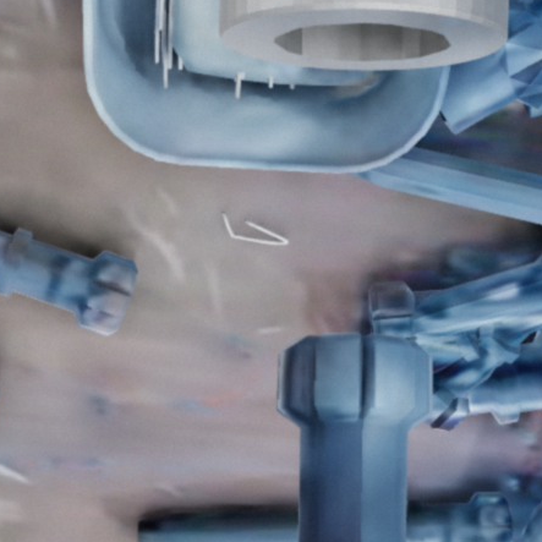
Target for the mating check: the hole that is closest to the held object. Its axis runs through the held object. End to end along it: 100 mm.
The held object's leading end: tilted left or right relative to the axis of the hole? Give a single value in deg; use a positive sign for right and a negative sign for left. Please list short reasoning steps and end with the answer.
Leading end at [356, 344]
20 mm back along its center line: [351, 519]
If it were straight, that would be at [352, 514]
The difference has a component of 0.5 px left
At about 8.71 px/mm, that's 0.5 / 8.71 = 0.1 mm
Its tail end leans asin(0.1 / 20) = 0° that way
Final answer: 0
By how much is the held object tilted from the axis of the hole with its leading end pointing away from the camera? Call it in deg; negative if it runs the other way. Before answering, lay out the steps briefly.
If it were straight, the held object would be seen about 95° from end-on
It's seen about 80° from end-on
Its tail end leans 95 - 80 = 15° towards the camera, so its leading end points away from the camera
Final answer: 15
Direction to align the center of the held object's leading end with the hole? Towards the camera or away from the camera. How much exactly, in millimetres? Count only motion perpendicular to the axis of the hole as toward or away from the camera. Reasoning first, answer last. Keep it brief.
Leading end at [356, 344], hole at [362, 43]
Gap along the axis ≈ 35.2 mm
Pushed straight in, it lands at [362, 43]
Its miss has a component of 0.5 px towards the camera
Scale that way ≈ 1.84 px/mm
Offset = 0.5 / 1.84 = 0.3 mm
Final answer: 0.3 mm away
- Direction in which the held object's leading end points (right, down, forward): [0.03, -0.97, 0.25]
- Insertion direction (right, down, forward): [0.02, -1.00, -0.01]
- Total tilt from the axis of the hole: 15°
